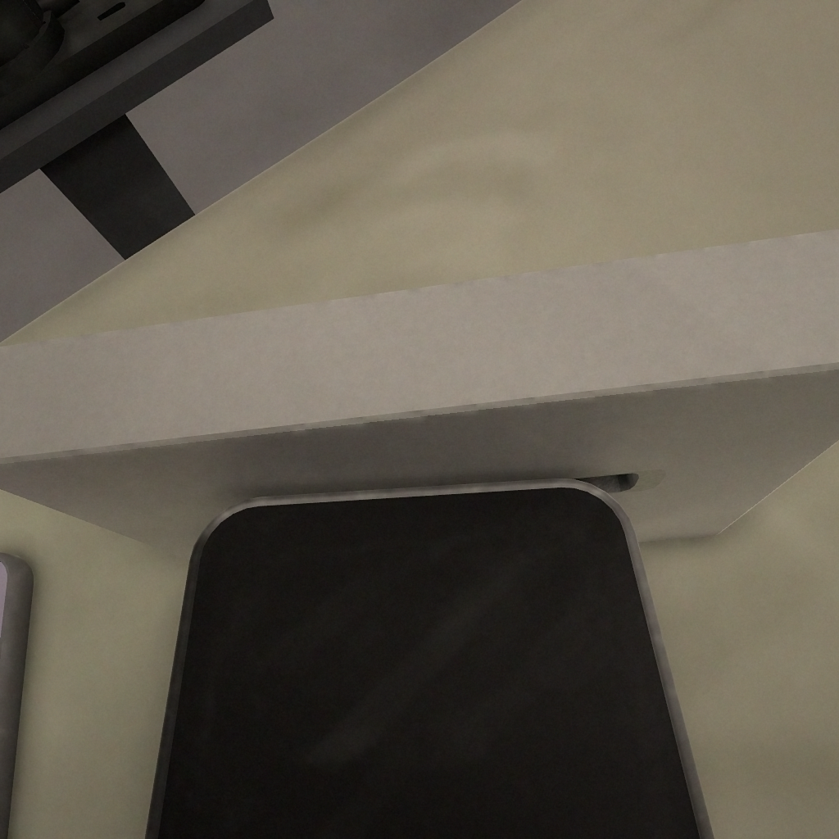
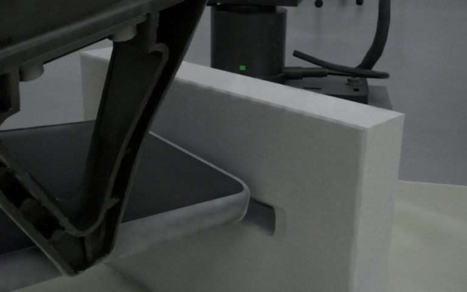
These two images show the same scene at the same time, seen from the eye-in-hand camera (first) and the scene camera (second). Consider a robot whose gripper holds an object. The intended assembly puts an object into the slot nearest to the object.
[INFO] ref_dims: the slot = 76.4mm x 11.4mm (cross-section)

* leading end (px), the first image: (410, 494)
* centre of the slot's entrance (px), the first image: (439, 500)
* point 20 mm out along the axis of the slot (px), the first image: (446, 604)
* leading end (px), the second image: (185, 162)
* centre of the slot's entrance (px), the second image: (196, 190)
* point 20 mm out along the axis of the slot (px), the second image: (155, 206)
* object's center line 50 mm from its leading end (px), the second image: (71, 184)
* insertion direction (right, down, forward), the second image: [0.69, -0.23, 0.69]
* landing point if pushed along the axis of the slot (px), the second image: (188, 161)
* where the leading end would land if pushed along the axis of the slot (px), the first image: (410, 486)
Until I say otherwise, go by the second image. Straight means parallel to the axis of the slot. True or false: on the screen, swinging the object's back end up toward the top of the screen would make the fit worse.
True
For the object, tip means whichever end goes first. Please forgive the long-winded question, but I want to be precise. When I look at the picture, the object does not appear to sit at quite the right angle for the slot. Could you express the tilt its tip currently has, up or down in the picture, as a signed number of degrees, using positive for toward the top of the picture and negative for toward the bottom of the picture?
-6°
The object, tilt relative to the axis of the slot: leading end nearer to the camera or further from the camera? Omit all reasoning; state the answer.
further
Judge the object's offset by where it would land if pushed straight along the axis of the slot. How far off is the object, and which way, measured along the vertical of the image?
11.2 mm toward the top
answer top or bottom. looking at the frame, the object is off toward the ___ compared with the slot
top
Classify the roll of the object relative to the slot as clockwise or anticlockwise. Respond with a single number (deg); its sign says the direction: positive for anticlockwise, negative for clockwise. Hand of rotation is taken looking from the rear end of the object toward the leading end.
-7
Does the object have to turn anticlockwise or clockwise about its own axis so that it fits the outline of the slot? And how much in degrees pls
anticlockwise, 7 deg
